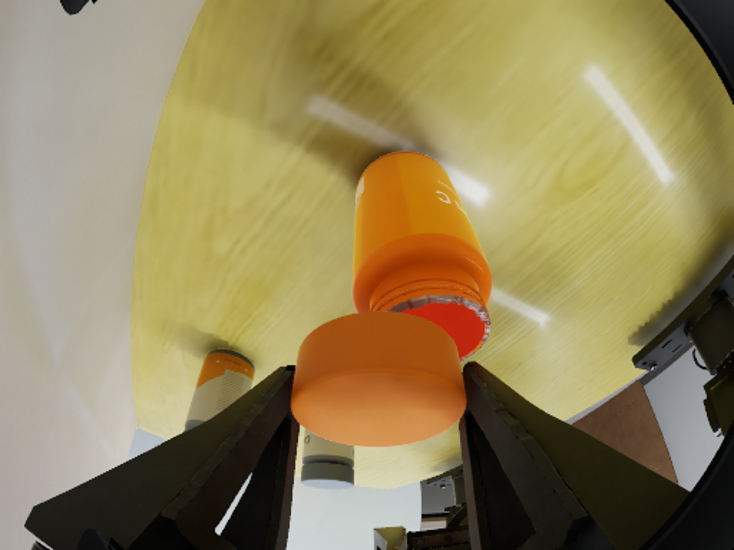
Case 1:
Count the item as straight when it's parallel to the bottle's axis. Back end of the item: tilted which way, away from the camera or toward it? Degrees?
Toward the camera, 3°
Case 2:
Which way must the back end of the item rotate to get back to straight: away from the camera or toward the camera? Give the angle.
Away from the camera, 3°
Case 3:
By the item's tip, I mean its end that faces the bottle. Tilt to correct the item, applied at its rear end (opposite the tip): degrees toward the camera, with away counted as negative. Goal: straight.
-3°
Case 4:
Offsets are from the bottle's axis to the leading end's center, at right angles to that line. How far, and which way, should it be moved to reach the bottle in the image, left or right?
18 mm right
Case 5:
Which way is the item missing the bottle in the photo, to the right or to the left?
It's missing it to the left.
